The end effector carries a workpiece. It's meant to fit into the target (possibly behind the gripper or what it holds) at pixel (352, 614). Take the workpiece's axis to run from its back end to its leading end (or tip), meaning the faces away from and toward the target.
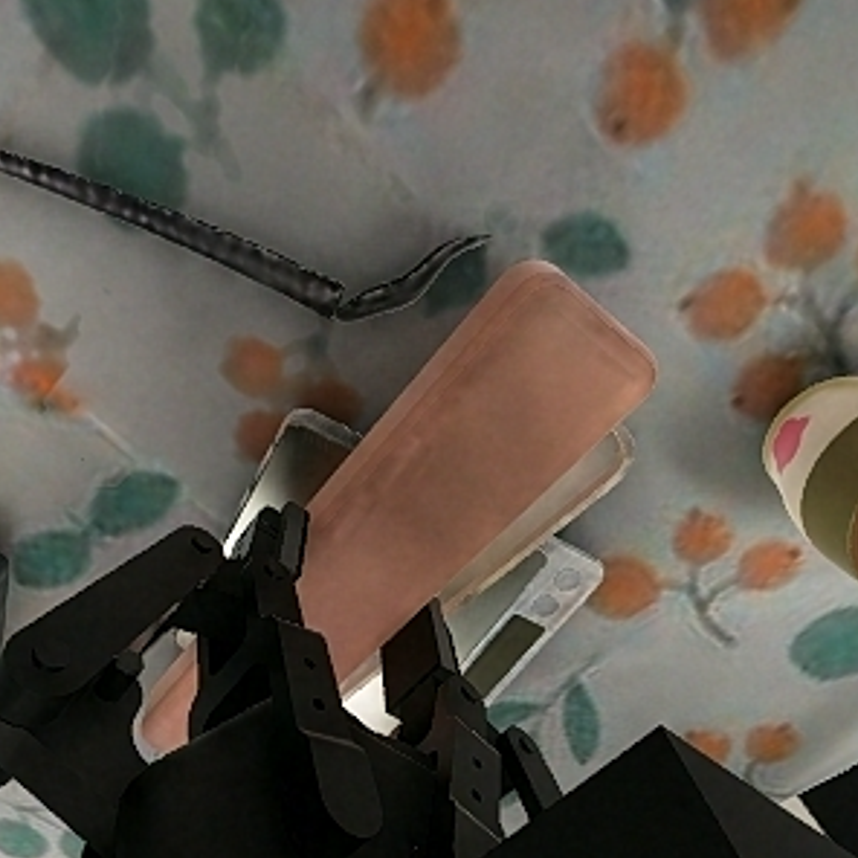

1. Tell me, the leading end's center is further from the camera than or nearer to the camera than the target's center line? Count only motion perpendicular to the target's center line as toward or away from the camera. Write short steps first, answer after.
Leading end at (351, 558), target at (352, 614)
Gap along the axis ≈ 4.4 mm
Pushed straight in, it lands at (351, 550)
Its miss has a component of 64.1 px nearer to the camera
Scale that way ≈ 2.49 px/mm
Offset = 64.1 / 2.49 = 25.7 mm
Answer: nearer
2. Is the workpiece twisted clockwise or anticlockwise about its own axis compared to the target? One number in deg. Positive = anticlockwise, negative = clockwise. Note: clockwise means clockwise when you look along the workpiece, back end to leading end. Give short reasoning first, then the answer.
Across its leading end, its midline runs from (294, 520) to (405, 593)
Matched to the target, that would run from (297, 517) to (401, 596)
So it's rolled about 5° anticlockwise
Answer: 5
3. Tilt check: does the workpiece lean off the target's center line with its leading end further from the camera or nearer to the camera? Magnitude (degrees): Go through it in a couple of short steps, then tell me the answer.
Leading end at (351, 558)
20 mm back along its center line: (349, 597)
If it were straight, that would be at (350, 595)
The difference has a component of 1.7 px further from the camera
At about 2.84 px/mm, that's 1.7 / 2.84 = 0.6 mm
Its back end leans asin(0.6 / 20) = 2° that way, so its leading end points nearer to the camera
Answer: 2° nearer
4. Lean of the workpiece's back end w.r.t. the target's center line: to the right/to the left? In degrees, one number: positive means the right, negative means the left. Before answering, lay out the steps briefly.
Leading end at (351, 558)
20 mm back along its center line: (349, 597)
If it were straight, that would be at (350, 595)
The difference has a component of 0.9 px to the left
At about 3.47 px/mm, that's 0.9 / 3.47 = 0.3 mm
Its back end leans asin(0.3 / 20) = 1° that way, so its leading end points to the right
Answer: -1
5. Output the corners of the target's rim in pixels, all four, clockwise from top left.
(137, 733), (536, 354), (639, 456), (229, 788)
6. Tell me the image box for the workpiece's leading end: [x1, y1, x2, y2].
[142, 243, 652, 752]
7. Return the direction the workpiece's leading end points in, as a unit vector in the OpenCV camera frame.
[0.06, -0.47, 0.88]
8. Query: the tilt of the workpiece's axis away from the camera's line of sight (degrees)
34
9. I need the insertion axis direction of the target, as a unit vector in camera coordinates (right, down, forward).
[0.04, -0.44, 0.90]
